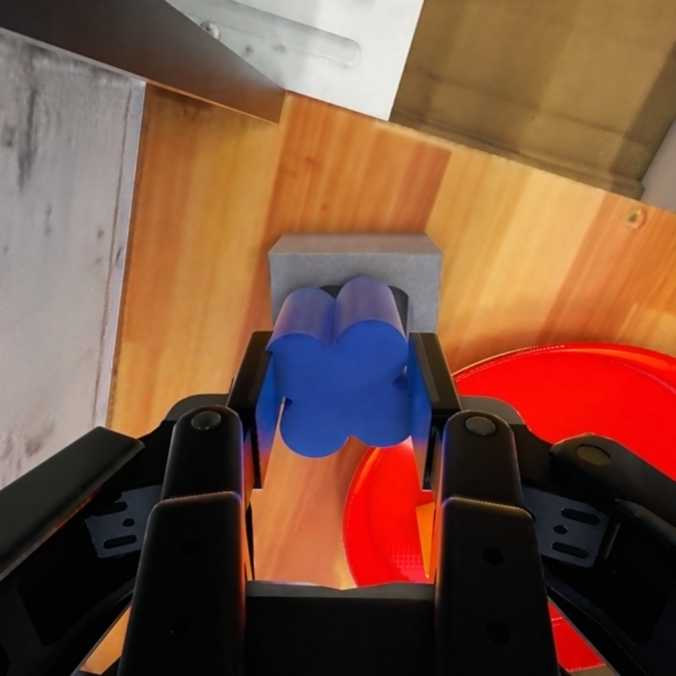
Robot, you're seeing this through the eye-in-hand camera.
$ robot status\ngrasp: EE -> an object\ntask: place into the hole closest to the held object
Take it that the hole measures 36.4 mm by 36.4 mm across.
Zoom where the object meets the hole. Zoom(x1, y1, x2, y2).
zoom(200, 160, 470, 430)
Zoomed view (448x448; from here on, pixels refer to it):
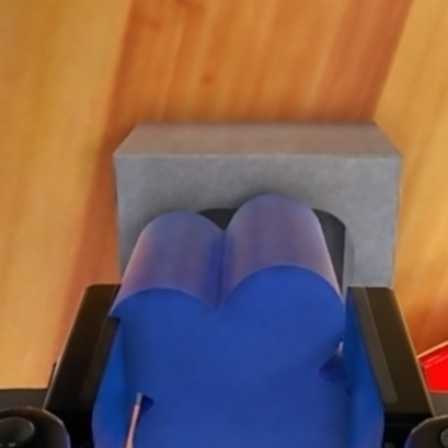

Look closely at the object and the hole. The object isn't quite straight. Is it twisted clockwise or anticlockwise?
anticlockwise

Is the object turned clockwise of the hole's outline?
No.

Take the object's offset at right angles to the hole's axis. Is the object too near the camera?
Yes

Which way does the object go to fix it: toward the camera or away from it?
Away from the camera, 2.9 mm.

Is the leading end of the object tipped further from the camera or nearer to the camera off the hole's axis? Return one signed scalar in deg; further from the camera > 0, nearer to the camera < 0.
-1

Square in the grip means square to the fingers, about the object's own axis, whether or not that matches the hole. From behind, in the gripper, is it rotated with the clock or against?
against

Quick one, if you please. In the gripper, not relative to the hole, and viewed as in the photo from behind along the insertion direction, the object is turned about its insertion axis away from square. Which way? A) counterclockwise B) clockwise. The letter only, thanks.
A

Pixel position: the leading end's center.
x=237, y=290

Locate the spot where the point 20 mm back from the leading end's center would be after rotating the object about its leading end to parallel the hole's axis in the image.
x=234, y=332

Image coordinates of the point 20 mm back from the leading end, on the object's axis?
x=236, y=333

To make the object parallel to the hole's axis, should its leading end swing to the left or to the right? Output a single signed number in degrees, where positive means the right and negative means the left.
1

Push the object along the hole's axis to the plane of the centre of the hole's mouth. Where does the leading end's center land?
x=237, y=281
